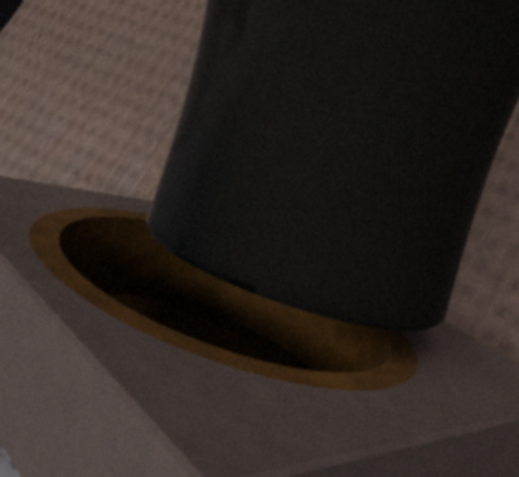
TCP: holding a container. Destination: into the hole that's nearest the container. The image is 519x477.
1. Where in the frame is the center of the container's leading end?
(292, 269)
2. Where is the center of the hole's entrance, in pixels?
(229, 282)
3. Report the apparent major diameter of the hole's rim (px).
352 px
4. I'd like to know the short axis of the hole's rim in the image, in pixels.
104 px
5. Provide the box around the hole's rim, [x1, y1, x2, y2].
[60, 217, 390, 372]
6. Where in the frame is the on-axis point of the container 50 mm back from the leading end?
(353, 85)
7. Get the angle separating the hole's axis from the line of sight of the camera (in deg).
73.4 degrees
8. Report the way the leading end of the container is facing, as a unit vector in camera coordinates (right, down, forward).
[-0.30, 0.94, 0.18]
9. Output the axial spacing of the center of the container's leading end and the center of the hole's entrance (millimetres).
4 mm
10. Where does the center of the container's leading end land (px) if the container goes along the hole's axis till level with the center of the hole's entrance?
(287, 282)
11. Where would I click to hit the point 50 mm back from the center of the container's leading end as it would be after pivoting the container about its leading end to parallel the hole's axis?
(362, 88)
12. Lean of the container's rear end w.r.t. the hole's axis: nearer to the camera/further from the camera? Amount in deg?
Further, 2.1 degrees
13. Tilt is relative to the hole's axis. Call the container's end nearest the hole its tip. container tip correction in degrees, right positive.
-2.7
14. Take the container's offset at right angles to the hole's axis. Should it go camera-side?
Yes.
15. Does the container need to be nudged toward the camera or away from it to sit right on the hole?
Toward it
